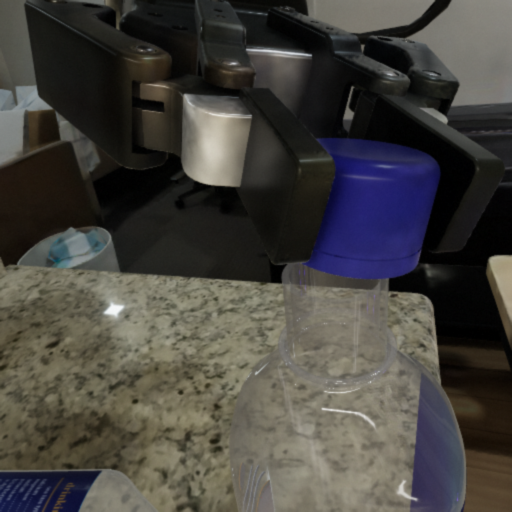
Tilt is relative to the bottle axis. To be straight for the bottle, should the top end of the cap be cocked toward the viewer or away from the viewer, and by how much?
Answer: Toward the viewer, 5°

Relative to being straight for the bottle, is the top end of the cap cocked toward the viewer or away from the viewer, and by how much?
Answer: Away from the viewer, 5°

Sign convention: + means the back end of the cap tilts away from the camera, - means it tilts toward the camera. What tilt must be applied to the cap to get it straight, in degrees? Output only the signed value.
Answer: -5

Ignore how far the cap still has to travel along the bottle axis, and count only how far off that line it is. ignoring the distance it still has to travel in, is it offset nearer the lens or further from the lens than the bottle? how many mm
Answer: nearer the lens, 2.9 mm

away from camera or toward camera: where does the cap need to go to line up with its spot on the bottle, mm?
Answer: away from camera, 2.9 mm

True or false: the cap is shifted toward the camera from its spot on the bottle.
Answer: True

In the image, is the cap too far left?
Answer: No

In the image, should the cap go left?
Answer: Yes

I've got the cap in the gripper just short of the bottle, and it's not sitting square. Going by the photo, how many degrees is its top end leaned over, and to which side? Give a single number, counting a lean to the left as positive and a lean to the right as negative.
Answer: -9°

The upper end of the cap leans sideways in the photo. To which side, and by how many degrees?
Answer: Right, 9°

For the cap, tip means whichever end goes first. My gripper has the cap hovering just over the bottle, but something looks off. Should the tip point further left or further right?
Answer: Further right.
